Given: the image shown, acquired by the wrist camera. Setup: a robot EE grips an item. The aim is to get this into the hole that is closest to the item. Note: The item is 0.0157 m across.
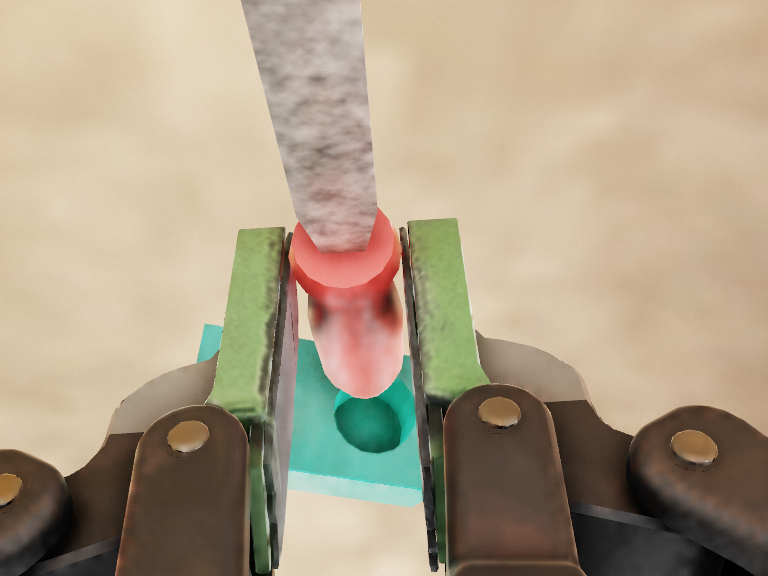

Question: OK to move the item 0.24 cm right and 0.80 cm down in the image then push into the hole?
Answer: No. Swing the item's back end 8 degrees right and 3 degrees down in the image, pivoting on its leading end. Then make that move, and slide it straight in.
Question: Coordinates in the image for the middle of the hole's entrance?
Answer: (375, 411)
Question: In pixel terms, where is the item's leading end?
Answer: (364, 370)
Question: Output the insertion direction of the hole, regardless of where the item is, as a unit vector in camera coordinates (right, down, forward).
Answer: [-0.10, 0.32, 0.94]
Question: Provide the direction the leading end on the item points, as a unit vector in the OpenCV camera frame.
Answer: [0.03, 0.37, 0.93]
